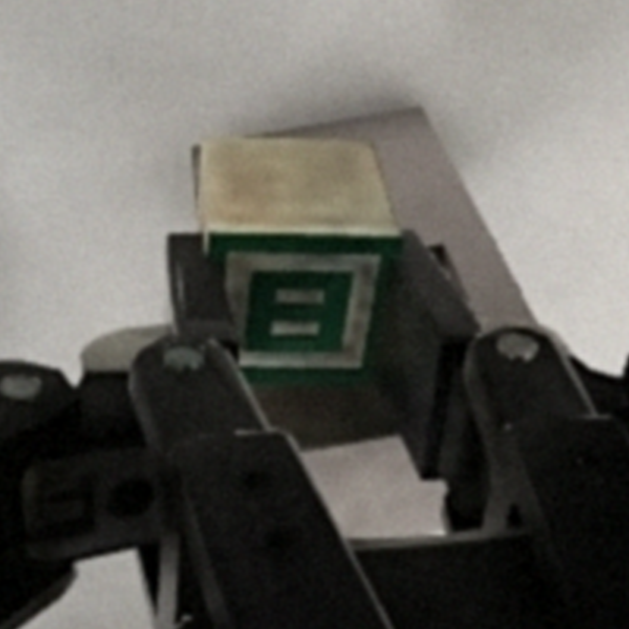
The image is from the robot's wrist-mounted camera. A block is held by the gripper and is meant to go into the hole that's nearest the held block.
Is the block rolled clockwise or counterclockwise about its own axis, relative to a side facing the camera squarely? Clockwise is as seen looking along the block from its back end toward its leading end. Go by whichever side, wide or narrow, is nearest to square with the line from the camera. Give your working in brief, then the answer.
Across its leading end, its midline runs from (195, 325) to (364, 328)
Square to the camera, that would run from (196, 317) to (365, 336)
So it's rolled about 9° counterclockwise
Final answer: counterclockwise

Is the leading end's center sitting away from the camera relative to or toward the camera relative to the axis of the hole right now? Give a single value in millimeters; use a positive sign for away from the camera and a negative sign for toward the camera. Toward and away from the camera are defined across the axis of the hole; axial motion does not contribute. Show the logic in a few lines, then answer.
Leading end at (281, 327), hole at (382, 300)
Gap along the axis ≈ 6.2 mm
Pushed straight in, it lands at (285, 357)
Its miss has a component of 43.3 px toward the camera
Scale that way ≈ 3.42 px/mm
Offset = 43.3 / 3.42 = 12.7 mm
Final answer: -12.7

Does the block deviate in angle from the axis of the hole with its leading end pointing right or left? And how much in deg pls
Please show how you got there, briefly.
Leading end at (281, 327)
20 mm back along its center line: (293, 227)
If it were straight, that would be at (264, 223)
The difference has a component of 28.0 px right
At about 6.46 px/mm, that's 28.0 / 6.46 = 4.3 mm
Its back end leans asin(4.3 / 20) = 12° that way, so its leading end points left
Final answer: 12° left

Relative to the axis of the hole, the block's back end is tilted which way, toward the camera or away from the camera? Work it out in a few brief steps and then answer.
If it were straight, the block would be seen about 54° from end-on
It's seen about 51° from end-on
Its back end leans 54 - 51 = 3° toward the camera, so its leading end points away from the camera
Final answer: toward
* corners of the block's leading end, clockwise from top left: (194, 274), (353, 277), (376, 385), (197, 383)
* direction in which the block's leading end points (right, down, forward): [-0.02, 0.87, 0.50]
